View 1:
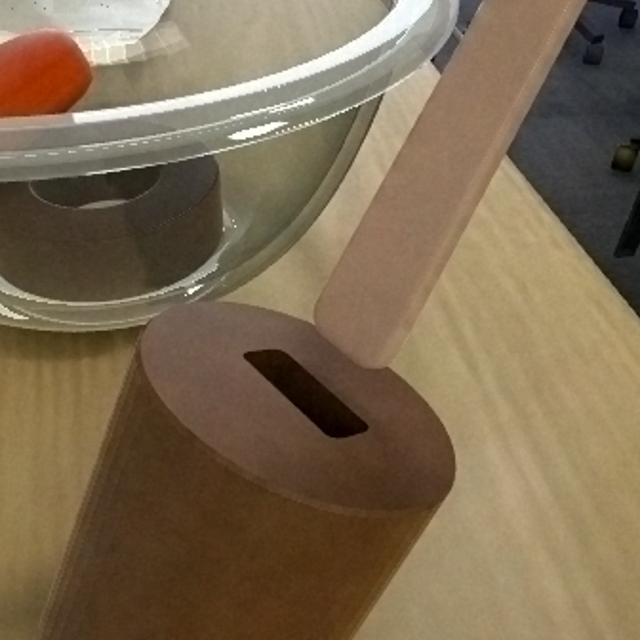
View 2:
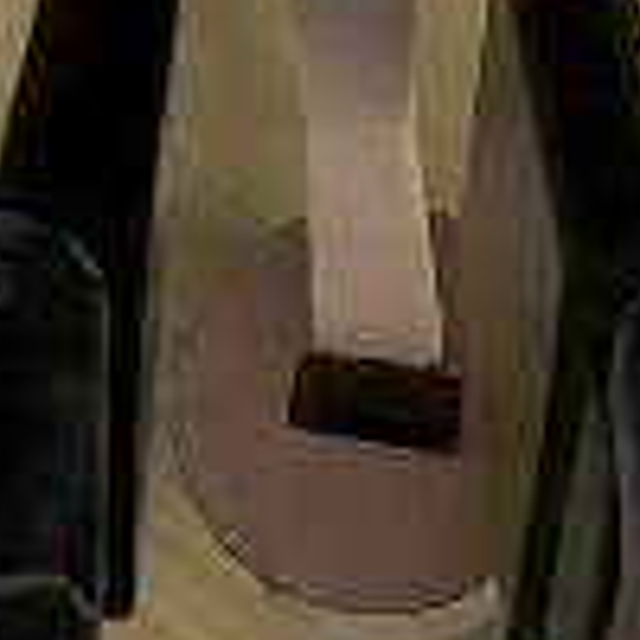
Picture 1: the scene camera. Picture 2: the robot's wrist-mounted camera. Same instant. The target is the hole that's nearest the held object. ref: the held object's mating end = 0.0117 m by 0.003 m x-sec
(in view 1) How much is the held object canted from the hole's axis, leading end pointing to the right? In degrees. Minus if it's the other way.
-2
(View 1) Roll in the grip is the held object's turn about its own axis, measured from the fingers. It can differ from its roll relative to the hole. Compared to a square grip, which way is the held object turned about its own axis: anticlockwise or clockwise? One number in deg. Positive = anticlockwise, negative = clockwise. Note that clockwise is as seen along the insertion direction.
-6
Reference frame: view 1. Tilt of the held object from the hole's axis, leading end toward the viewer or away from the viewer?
toward
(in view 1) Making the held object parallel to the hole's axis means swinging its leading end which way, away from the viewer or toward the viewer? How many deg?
away, 3°
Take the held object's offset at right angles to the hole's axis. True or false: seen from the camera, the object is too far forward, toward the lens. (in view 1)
False
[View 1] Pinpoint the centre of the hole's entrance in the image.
(305, 390)
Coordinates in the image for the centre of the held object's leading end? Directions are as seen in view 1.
(343, 349)
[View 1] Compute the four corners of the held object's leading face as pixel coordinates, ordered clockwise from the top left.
(304, 324), (320, 324), (384, 376), (369, 378)
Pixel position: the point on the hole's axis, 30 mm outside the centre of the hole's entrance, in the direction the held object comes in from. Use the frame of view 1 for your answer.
(429, 136)
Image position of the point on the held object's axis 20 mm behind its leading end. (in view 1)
(430, 190)
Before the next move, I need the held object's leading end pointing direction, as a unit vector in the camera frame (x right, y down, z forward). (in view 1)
[-0.42, 0.81, 0.41]
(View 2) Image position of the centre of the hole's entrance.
(376, 402)
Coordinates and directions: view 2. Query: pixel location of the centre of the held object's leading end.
(377, 344)
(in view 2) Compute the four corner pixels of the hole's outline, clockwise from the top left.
(298, 349), (468, 378), (455, 457), (284, 426)
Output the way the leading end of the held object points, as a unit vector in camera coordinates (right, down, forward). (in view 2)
[0.07, 0.36, 0.93]
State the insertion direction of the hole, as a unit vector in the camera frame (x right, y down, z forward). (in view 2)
[0.08, 0.31, 0.95]
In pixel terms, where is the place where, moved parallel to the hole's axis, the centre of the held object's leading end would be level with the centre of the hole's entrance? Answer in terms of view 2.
(378, 354)
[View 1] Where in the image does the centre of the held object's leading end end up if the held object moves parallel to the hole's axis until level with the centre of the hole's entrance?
(326, 383)
